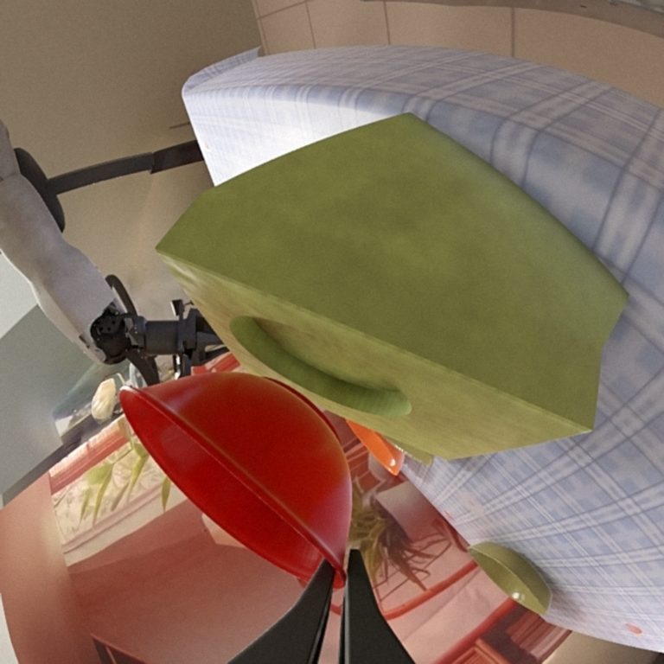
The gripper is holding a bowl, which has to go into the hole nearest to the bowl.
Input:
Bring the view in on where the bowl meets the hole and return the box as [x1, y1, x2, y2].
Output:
[110, 240, 400, 530]
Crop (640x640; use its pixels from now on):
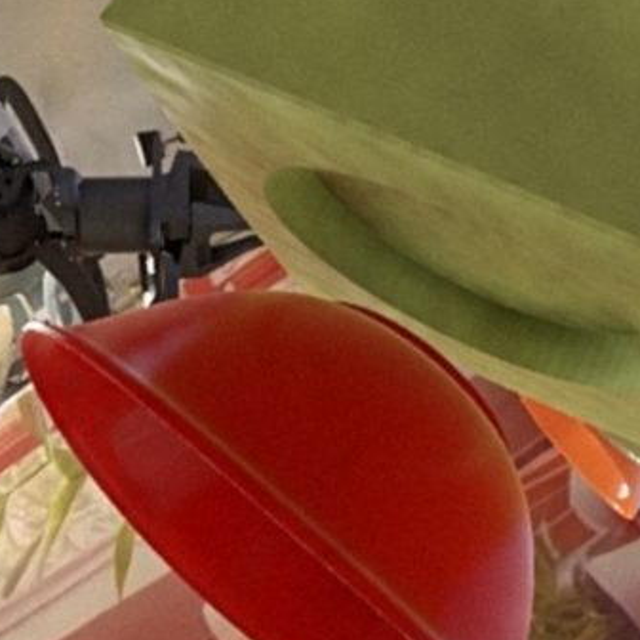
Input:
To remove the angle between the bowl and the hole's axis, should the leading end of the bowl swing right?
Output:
No
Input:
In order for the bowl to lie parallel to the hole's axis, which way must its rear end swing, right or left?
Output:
Right
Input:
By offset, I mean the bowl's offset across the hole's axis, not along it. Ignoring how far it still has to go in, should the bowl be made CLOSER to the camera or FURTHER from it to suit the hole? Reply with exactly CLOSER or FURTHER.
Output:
CLOSER
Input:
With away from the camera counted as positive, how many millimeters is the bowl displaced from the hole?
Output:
21.2 mm
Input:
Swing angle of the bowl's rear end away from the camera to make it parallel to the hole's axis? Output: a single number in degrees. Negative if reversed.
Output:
25
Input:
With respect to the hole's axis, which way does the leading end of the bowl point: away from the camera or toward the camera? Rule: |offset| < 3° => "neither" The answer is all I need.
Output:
Away
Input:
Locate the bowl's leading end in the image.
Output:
[394, 408]
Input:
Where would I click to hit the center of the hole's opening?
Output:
[454, 295]
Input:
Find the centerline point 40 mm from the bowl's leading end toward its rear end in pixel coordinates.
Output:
[264, 553]
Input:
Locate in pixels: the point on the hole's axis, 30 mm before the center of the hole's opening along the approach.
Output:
[379, 445]
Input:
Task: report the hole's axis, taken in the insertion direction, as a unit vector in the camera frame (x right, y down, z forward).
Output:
[0.42, -0.83, 0.37]
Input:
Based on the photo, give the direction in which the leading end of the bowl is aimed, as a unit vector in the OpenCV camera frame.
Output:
[0.51, -0.50, 0.70]
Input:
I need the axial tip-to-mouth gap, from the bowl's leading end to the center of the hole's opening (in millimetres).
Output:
21.8 mm
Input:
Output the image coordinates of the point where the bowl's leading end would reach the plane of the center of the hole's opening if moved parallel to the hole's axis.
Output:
[440, 315]
